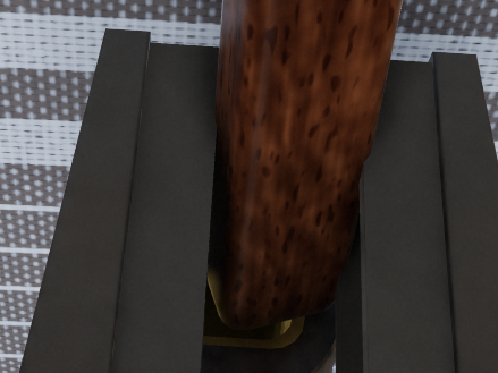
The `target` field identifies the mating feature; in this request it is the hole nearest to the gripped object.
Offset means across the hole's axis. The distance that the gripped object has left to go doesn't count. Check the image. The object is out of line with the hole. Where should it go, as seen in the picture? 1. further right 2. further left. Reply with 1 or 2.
2
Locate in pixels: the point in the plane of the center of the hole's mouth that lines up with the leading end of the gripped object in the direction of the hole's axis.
(270, 296)
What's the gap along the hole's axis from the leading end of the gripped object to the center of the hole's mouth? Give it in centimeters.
0.00 cm
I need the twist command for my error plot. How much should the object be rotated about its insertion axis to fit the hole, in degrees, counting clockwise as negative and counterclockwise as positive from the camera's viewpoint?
-19°
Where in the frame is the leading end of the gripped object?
(270, 296)
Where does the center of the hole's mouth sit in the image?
(225, 291)
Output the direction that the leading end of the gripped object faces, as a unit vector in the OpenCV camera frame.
[-0.07, 0.75, 0.65]
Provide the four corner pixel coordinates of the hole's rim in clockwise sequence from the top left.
(162, 244), (292, 253), (292, 341), (151, 332)
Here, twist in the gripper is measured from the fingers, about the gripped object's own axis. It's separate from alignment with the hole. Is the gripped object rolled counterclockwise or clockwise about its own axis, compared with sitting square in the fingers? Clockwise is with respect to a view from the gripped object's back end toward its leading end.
counterclockwise
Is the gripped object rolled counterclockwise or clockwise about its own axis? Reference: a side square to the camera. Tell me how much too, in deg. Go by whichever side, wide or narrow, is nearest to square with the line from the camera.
counterclockwise, 25 degrees
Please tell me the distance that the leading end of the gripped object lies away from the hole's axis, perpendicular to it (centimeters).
0.55 cm
